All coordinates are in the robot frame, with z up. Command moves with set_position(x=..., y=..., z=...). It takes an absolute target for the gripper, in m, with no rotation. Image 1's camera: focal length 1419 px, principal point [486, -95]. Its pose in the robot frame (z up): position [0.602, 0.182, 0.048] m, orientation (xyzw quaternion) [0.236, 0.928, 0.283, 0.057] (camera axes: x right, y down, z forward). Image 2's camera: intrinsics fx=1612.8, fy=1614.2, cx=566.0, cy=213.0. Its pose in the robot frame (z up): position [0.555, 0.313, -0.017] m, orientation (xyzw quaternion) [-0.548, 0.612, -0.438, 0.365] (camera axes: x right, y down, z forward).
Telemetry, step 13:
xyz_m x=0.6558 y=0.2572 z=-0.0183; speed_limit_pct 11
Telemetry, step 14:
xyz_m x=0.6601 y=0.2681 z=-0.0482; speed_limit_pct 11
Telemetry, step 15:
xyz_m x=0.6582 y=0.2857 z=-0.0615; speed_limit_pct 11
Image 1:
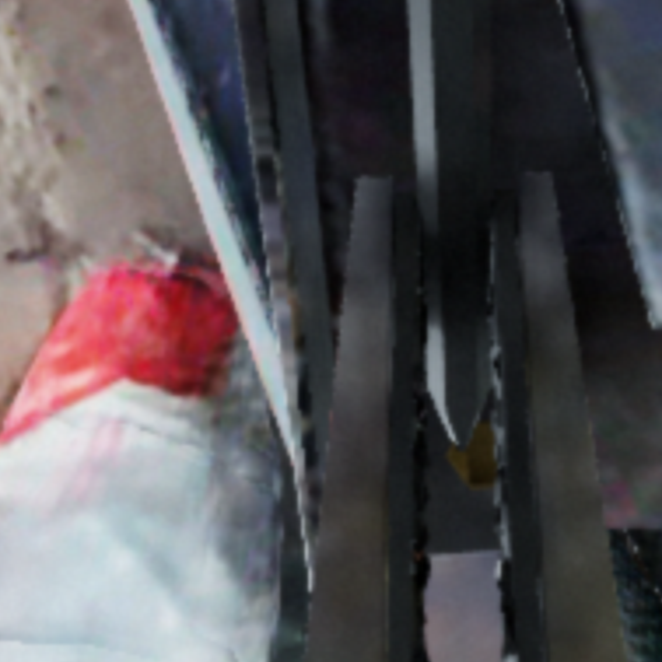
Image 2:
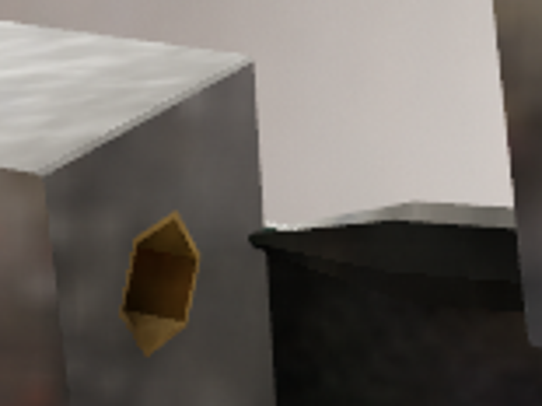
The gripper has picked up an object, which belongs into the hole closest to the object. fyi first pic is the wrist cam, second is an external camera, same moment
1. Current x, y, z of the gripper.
x=0.6582 y=0.2857 z=-0.0615
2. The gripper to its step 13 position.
set_position(x=0.6558, y=0.2572, z=-0.0183)
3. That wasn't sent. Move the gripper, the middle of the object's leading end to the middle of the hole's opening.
set_position(x=0.6579, y=0.2928, z=-0.0651)
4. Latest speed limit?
11%
